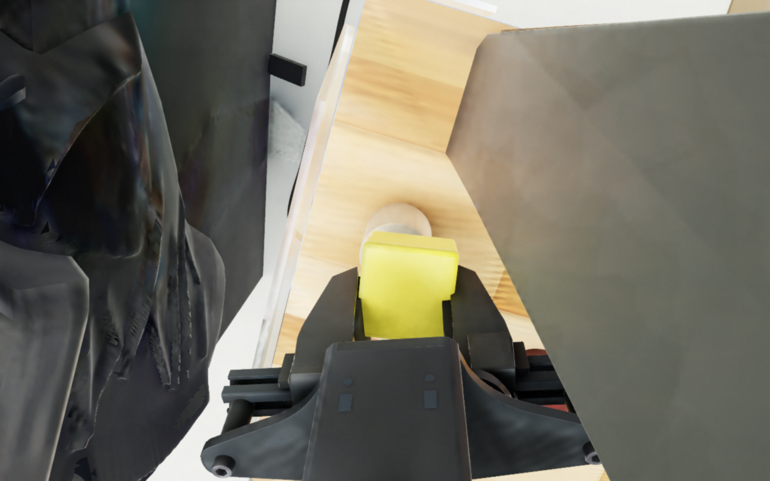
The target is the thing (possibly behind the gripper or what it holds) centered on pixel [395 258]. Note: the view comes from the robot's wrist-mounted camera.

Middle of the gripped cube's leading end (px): [409, 275]
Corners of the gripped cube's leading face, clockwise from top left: [372, 229], [455, 238], [445, 320], [364, 311]
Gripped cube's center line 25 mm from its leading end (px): [406, 293]
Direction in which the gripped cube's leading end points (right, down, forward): [0.08, -0.15, 0.98]
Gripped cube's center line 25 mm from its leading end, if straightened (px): [407, 306]
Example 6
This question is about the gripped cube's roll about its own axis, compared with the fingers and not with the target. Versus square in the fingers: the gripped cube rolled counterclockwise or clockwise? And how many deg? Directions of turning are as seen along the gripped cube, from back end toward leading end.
Clockwise, 10.3°
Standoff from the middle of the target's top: 0.020 m
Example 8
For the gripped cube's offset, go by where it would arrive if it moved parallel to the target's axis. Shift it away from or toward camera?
Away
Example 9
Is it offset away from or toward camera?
Toward
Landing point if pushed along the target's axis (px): [410, 255]
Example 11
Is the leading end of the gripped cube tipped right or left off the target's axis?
Right
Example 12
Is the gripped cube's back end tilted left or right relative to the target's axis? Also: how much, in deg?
Left, 1.8°
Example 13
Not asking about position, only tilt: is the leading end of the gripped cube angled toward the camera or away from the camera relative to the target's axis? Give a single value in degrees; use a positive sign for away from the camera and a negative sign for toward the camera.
10.1
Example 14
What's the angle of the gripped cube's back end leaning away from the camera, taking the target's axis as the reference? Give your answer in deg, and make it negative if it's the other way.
-10.1
